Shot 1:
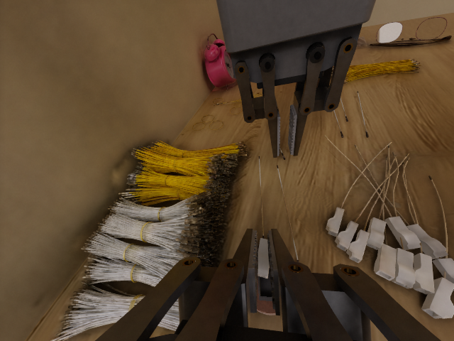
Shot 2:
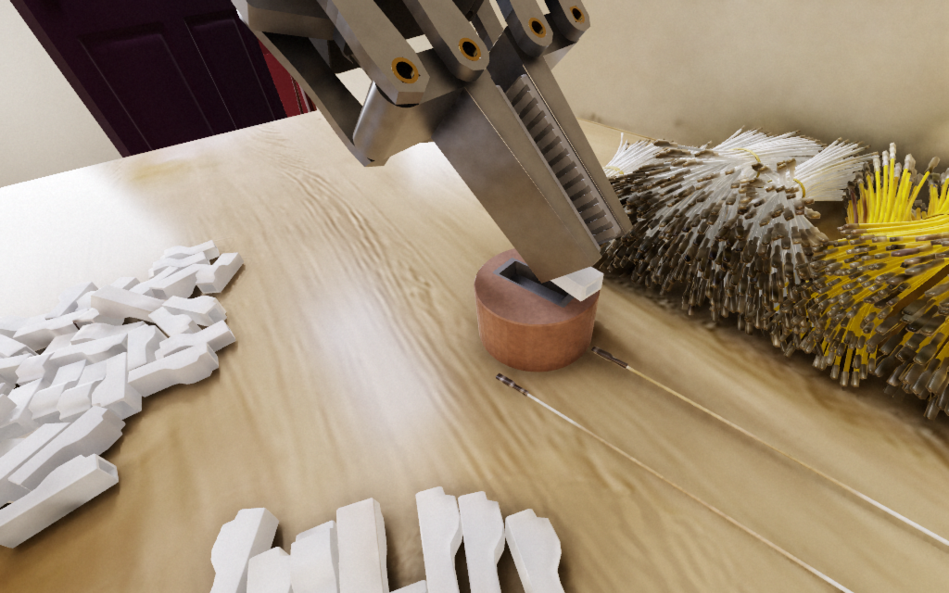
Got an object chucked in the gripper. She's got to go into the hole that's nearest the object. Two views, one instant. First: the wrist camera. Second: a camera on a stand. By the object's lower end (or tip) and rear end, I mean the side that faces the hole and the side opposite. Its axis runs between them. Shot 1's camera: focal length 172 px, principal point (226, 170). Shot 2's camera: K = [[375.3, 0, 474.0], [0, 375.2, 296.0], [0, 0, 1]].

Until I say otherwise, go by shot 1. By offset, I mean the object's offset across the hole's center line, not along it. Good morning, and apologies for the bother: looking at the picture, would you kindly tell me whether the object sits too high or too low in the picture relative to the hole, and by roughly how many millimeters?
Too high, by 10.5 mm
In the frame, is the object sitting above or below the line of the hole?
Above
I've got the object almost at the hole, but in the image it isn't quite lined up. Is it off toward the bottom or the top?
top
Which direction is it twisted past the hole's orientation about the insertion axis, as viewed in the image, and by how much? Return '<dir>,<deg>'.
clockwise,12
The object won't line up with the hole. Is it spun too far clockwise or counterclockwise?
It's spun 12° too far clockwise.
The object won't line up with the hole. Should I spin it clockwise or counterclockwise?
Spin it 12° counterclockwise.
